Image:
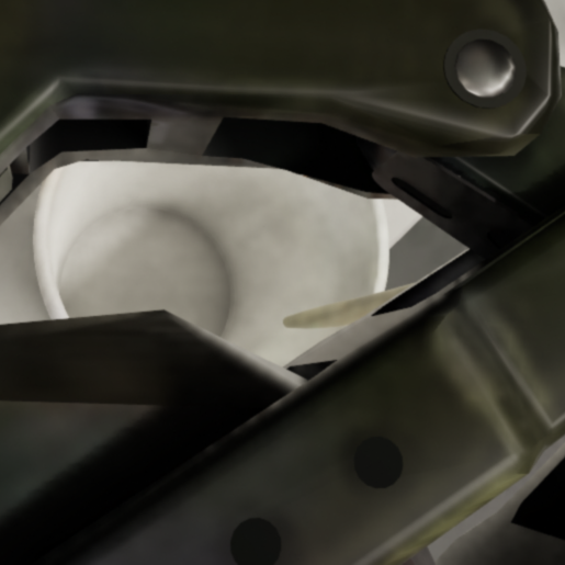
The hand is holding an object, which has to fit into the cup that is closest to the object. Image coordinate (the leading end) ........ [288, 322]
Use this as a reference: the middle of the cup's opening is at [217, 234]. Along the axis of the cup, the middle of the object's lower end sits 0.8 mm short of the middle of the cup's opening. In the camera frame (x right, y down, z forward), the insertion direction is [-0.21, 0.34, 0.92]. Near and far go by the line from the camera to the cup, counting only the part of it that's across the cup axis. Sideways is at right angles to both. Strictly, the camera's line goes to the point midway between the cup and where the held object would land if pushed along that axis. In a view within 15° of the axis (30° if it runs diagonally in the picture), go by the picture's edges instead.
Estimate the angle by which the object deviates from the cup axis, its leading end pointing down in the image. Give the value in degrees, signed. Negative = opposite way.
-1
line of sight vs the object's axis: 17°
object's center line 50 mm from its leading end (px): [355, 299]
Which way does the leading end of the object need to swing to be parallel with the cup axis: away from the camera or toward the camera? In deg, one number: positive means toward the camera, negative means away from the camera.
0
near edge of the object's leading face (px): [283, 325]
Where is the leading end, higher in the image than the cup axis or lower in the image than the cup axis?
lower
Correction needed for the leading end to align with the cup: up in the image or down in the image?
up
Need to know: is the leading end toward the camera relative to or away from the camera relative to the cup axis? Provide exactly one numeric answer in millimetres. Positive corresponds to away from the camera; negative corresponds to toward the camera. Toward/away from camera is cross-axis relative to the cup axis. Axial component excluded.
4
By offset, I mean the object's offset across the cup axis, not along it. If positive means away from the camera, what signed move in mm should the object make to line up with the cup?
-4 mm
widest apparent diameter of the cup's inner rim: 341 px
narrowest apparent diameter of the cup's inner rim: 325 px
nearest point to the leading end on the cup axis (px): [218, 234]
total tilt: 1°
